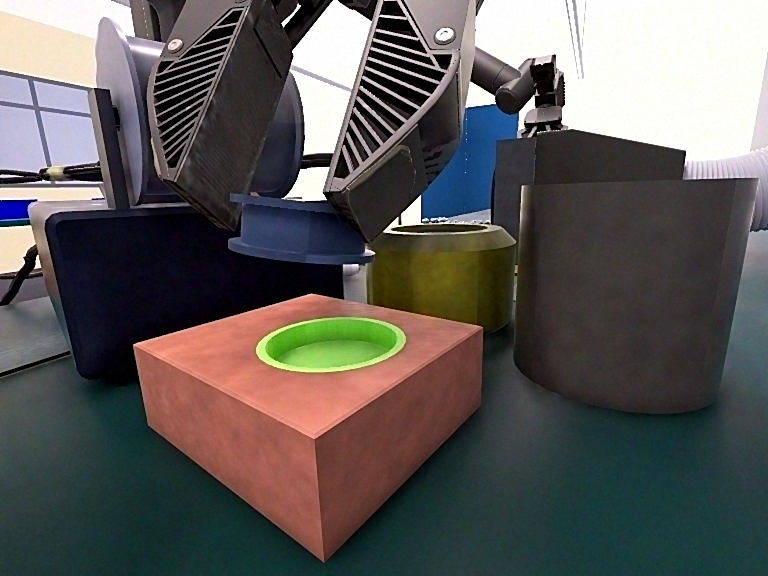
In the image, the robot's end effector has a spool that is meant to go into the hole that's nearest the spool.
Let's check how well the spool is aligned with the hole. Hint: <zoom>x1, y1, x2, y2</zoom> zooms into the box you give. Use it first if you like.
<zoom>120, 110, 470, 460</zoom>
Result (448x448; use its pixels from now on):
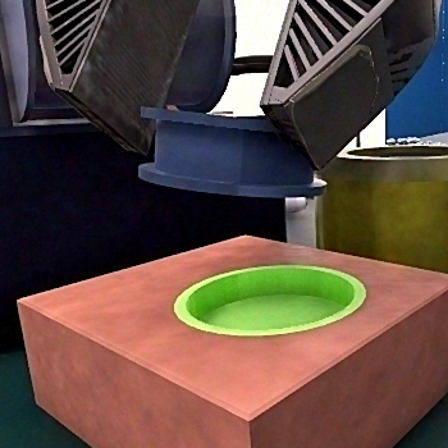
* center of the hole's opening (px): (272, 294)
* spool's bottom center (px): (235, 182)
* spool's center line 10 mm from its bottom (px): (239, 137)
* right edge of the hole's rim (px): (353, 286)
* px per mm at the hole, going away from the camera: 1.4
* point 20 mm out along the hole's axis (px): (267, 219)
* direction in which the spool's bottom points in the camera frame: [-0.11, 0.98, 0.19]
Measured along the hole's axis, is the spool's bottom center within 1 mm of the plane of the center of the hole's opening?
no
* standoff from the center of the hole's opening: 31.1 mm
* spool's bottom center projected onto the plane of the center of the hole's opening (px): (245, 311)
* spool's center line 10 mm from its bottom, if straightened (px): (232, 137)
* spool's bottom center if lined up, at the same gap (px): (264, 175)
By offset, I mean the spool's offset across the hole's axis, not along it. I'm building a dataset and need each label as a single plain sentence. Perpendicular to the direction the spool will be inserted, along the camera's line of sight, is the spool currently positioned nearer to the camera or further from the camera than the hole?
It is positioned nearer to the camera.
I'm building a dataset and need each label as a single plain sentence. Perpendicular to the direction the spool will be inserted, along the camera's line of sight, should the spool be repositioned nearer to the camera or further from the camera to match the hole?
It should be repositioned further from the camera.
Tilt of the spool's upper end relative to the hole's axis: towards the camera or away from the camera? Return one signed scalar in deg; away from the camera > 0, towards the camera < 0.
1
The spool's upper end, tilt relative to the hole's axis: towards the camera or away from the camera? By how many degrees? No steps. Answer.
away, 1°
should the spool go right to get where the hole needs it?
yes
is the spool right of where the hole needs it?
no
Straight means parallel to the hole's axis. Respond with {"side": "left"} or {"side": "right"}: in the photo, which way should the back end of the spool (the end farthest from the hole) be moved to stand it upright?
{"side": "left"}
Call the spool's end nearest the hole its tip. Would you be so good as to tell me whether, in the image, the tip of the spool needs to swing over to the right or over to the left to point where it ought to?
It needs to swing 8° over to the right.
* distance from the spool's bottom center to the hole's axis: 12.3 mm
